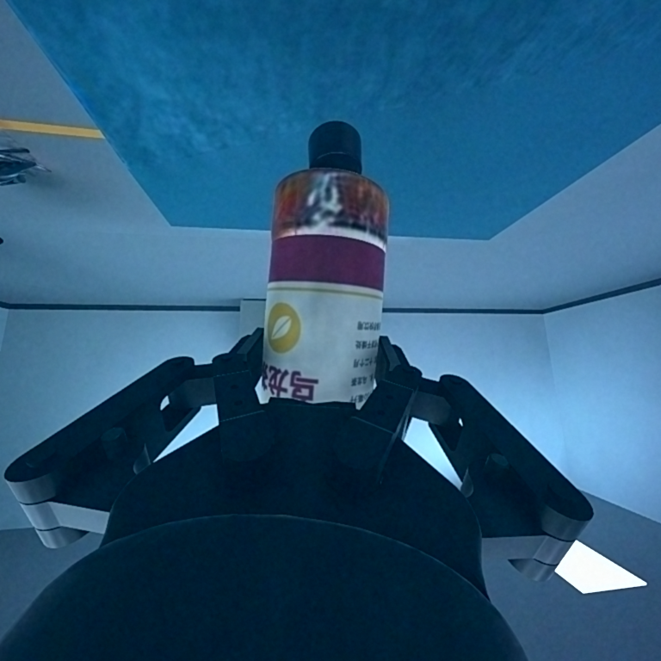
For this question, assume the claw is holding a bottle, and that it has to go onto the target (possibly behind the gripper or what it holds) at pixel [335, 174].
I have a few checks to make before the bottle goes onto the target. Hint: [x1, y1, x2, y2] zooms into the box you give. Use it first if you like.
[170, 80, 480, 390]
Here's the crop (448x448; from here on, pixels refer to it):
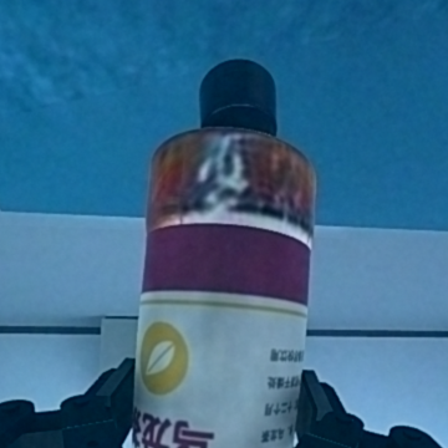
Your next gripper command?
Tilt the bottle's tail end 6° right and 13° toward the camera, pivoting on its leading end. Move the bottle 2.3 mm right. Then push it straight on.
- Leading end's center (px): (233, 167)
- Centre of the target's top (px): (238, 136)
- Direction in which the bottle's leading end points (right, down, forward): [0.08, -0.99, -0.06]
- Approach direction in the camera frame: [-0.02, -0.99, 0.17]
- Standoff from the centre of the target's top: 14.0 mm
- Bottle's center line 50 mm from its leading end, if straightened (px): (236, 291)
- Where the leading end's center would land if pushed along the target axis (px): (232, 136)
